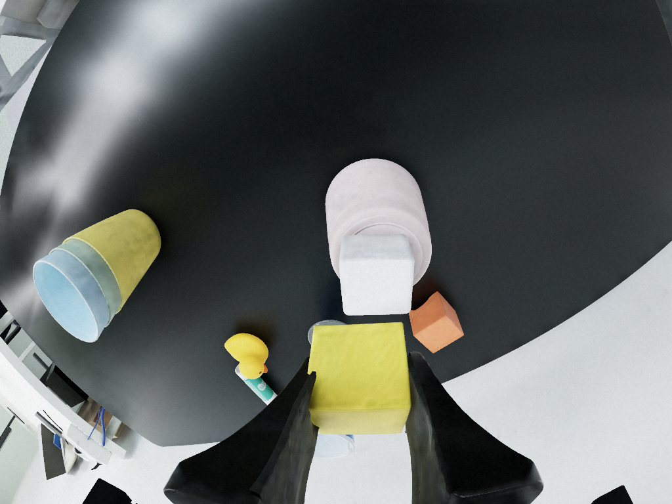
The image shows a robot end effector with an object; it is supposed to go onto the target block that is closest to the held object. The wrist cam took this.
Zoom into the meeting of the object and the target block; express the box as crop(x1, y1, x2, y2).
crop(230, 200, 500, 470)
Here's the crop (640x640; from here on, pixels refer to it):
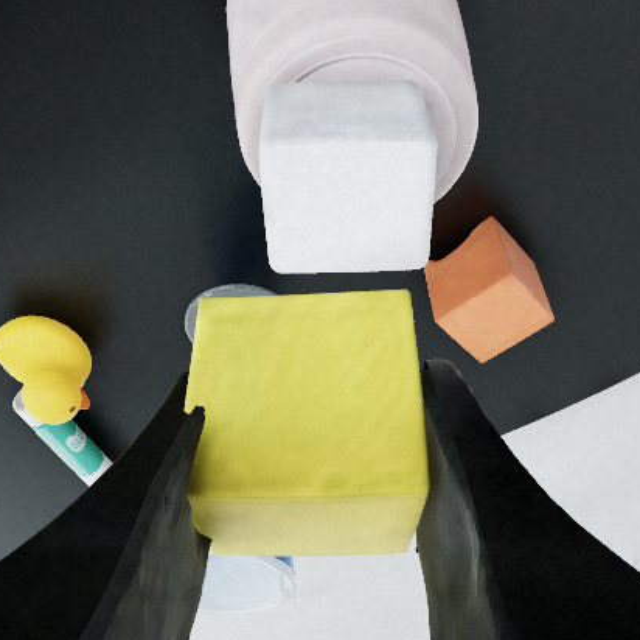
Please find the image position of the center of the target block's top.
[349, 214]
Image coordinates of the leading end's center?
[308, 347]
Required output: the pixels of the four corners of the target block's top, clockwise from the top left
[259, 147], [437, 141], [426, 272], [270, 278]
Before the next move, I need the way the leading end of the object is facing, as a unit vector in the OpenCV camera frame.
[0.06, -0.65, 0.76]
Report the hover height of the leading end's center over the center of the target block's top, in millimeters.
23.8 mm
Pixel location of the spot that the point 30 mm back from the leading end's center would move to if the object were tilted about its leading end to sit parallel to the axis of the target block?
[307, 491]
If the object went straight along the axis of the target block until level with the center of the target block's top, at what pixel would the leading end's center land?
[308, 261]
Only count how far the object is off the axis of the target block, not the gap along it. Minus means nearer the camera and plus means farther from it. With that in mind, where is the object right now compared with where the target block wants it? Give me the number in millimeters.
+11.5 mm
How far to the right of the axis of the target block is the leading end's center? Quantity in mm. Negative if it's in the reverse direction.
-8.5
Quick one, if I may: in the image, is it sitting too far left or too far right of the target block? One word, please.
left
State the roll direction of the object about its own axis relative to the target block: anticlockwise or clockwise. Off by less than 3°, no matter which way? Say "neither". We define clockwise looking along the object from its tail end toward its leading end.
neither
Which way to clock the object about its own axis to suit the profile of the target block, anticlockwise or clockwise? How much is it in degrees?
Clockwise, 1°
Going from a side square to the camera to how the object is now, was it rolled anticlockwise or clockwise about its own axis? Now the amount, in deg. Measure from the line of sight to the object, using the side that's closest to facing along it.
Anticlockwise, 3°
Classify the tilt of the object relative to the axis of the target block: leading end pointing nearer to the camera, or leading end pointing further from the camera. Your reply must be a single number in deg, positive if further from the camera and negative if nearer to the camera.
-11
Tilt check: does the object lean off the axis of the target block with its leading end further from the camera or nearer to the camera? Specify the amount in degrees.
Nearer, 11°
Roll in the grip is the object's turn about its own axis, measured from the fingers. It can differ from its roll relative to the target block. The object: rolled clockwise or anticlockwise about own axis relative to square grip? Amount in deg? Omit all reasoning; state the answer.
Anticlockwise, 1°
